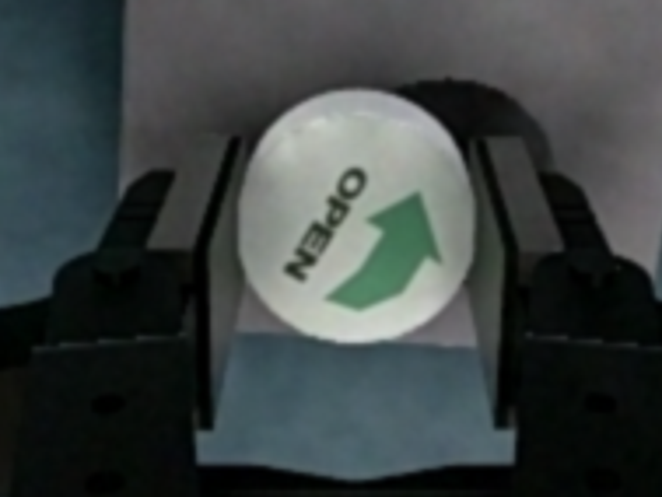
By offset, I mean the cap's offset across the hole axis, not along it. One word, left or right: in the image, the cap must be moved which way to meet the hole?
right
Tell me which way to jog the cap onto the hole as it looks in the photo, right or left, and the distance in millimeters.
Right, 12.5 millimeters
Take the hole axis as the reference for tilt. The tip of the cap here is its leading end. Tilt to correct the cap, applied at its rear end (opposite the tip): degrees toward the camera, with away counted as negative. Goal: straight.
-8.5°
